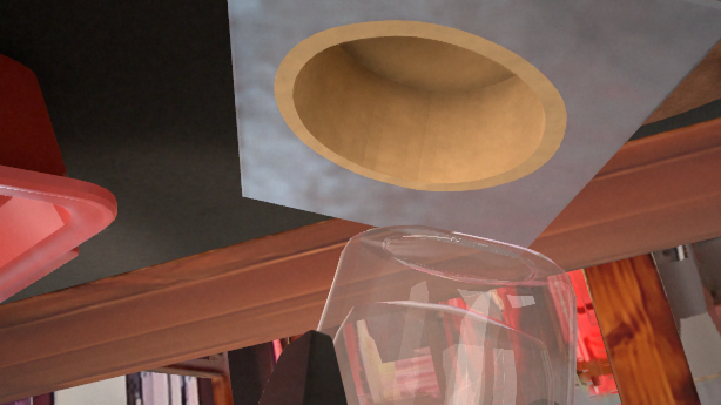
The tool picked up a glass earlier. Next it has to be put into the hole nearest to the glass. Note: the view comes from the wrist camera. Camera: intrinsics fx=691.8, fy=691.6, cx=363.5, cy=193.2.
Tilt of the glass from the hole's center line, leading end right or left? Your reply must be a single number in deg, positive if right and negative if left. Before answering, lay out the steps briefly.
Leading end at (459, 257)
20 mm back along its center line: (441, 356)
If it were straight, that would be at (446, 354)
The difference has a component of 3.8 px left
At about 5.32 px/mm, that's 3.8 / 5.32 = 0.7 mm
Its rear end leans asin(0.7 / 20) = 2° that way, so its leading end points right
Answer: 2
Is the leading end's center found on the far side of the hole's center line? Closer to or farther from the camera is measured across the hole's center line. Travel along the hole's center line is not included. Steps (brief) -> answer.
Leading end at (459, 257), hole at (415, 120)
Gap along the axis ≈ 29.6 mm
Pushed straight in, it lands at (476, 133)
Its miss has a component of 4.3 px to the far side
Scale that way ≈ 2.5 px/mm
Offset = 4.3 / 2.5 = 1.7 mm
Answer: yes
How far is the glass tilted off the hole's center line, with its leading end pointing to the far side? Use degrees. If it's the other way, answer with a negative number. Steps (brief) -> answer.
Leading end at (459, 257)
20 mm back along its center line: (441, 356)
If it were straight, that would be at (446, 354)
The difference has a component of 3.9 px to the far side
At about 1.39 px/mm, that's 3.9 / 1.39 = 2.8 mm
Its rear end leans asin(2.8 / 20) = 8° that way, so its leading end points to the near side
Answer: -8
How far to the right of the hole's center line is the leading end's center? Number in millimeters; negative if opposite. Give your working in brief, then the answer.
Leading end at (459, 257), hole at (415, 120)
Gap along the axis ≈ 29.6 mm
Pushed straight in, it lands at (476, 133)
Its miss has a component of 61.7 px right
Scale that way ≈ 4.57 px/mm
Offset = 61.7 / 4.57 = 13.5 mm
Answer: 13.5
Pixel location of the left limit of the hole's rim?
(292, 102)
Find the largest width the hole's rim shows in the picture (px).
255 px
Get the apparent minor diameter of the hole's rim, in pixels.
142 px
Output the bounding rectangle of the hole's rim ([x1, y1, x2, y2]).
[293, 36, 545, 183]
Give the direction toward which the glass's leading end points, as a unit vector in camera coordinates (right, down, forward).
[0.21, -0.92, 0.32]
